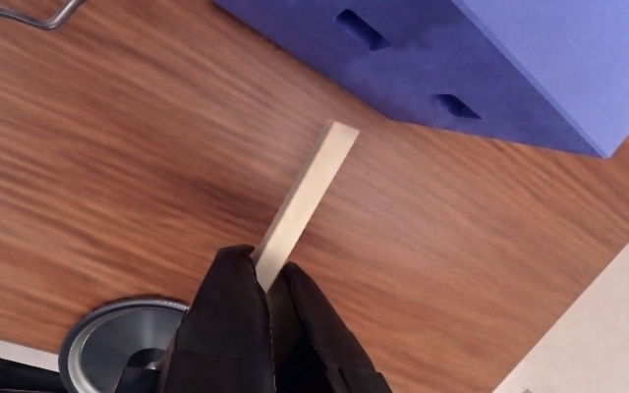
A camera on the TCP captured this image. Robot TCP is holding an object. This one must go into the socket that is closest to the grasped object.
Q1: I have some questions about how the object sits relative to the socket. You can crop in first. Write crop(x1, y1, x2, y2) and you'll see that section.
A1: crop(200, 0, 470, 270)
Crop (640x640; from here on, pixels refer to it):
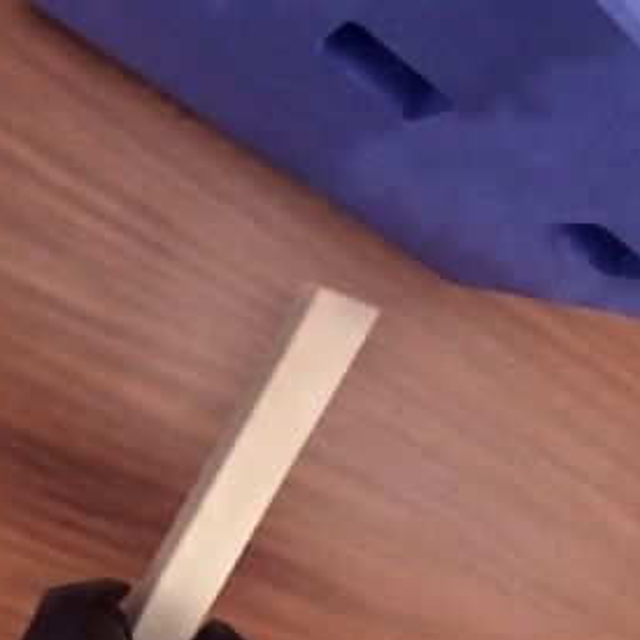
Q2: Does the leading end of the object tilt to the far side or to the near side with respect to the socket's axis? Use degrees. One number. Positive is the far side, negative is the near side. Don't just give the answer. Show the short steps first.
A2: Leading end at [346, 290]
30 mm back along its center line: [220, 522]
If it were straight, that would be at [219, 519]
The difference has a component of 2.6 px to the near side
At about 2.73 px/mm, that's 2.6 / 2.73 = 1.0 mm
Its tail end leans asin(1.0 / 30) = 2° that way, so its leading end points to the far side
=> 2
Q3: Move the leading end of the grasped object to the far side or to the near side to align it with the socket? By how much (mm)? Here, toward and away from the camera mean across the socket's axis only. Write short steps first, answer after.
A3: Leading end at [346, 290], socket at [383, 76]
Gap along the axis ≈ 18.2 mm
Pushed straight in, it lands at [434, 130]
Its miss has a component of 19.2 px to the far side
Scale that way ≈ 3.99 px/mm
Offset = 19.2 / 3.99 = 4.8 mm
=> 4.8 mm to the near side
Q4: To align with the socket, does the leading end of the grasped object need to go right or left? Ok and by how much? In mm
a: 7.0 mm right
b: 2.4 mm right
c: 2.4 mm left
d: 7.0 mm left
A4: d
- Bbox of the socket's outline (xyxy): [312, 17, 459, 123]
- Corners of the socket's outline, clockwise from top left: [312, 48], [351, 17], [459, 107], [408, 123]
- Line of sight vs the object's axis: 83°
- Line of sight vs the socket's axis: 70°
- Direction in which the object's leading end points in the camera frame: [0.47, -0.86, -0.17]
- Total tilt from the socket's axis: 2°
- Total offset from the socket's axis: 8.5 mm
